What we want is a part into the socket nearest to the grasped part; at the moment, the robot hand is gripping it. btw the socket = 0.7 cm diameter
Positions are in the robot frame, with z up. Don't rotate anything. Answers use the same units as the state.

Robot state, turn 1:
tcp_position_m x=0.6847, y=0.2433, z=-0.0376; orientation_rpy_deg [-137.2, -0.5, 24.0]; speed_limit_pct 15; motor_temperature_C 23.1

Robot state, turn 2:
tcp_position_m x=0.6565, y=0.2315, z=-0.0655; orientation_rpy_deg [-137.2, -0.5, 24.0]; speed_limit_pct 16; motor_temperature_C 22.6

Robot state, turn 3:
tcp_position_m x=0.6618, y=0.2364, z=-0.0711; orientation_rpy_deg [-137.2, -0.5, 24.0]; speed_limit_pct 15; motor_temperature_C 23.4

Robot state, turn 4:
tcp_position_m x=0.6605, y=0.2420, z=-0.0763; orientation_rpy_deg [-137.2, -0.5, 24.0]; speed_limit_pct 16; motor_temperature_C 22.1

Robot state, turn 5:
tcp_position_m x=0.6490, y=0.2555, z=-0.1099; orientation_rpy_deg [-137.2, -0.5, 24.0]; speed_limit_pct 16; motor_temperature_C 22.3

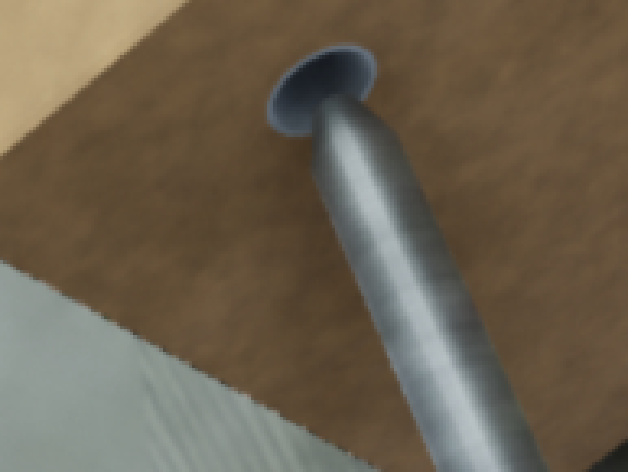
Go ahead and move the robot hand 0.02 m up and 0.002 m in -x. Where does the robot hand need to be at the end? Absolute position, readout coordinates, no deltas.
x=0.6470, y=0.2555, z=-0.0899
